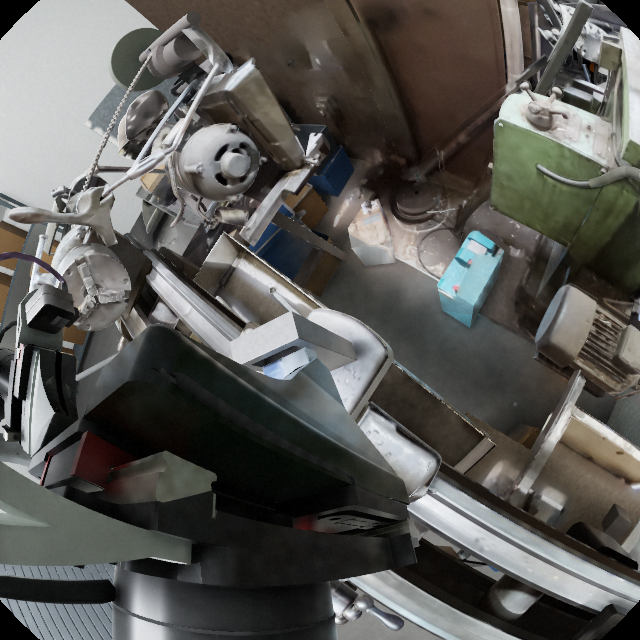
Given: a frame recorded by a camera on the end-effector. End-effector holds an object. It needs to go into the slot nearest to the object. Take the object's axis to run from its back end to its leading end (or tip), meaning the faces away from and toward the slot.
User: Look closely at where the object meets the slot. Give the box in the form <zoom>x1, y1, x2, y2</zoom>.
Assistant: <zoom>220, 310, 360, 450</zoom>
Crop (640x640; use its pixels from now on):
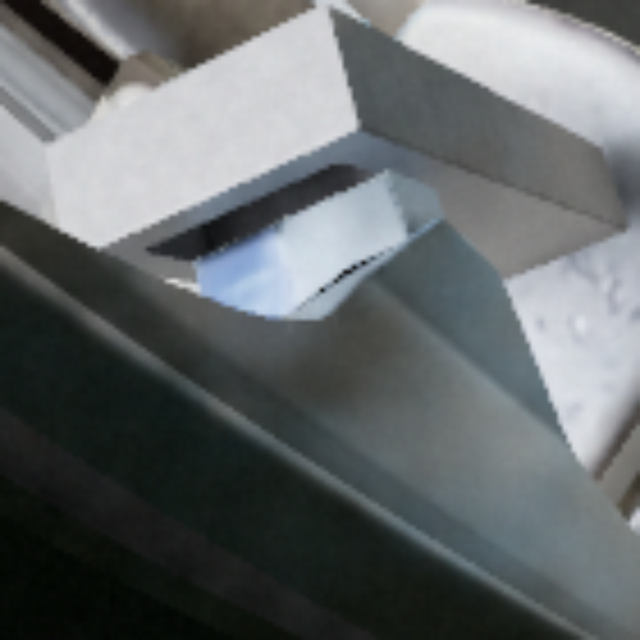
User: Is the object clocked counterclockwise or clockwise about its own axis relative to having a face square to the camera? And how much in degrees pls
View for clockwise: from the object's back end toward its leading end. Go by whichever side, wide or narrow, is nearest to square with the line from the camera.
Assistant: 27° counterclockwise
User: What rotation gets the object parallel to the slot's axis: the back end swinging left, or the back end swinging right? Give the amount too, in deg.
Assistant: 1° left
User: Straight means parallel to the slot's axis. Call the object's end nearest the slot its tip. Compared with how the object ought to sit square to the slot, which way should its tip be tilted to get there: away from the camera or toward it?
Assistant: Toward it
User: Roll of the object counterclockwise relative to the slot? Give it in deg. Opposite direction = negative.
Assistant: -2
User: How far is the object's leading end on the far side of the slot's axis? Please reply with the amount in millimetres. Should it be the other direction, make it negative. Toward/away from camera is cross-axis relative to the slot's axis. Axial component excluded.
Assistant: -1.3
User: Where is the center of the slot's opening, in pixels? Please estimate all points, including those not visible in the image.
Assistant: (269,217)
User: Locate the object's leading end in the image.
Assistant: (314,225)
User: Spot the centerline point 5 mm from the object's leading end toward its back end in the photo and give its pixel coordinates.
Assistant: (324,263)
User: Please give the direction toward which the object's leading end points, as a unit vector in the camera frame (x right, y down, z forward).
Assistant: [-0.28, -0.86, 0.41]
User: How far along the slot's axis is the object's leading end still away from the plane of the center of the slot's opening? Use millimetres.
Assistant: 2.8 mm
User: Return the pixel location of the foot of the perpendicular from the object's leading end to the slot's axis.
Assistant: (274,238)
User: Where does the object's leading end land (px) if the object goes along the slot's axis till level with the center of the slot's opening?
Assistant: (308,204)
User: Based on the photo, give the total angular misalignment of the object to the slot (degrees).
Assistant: 2
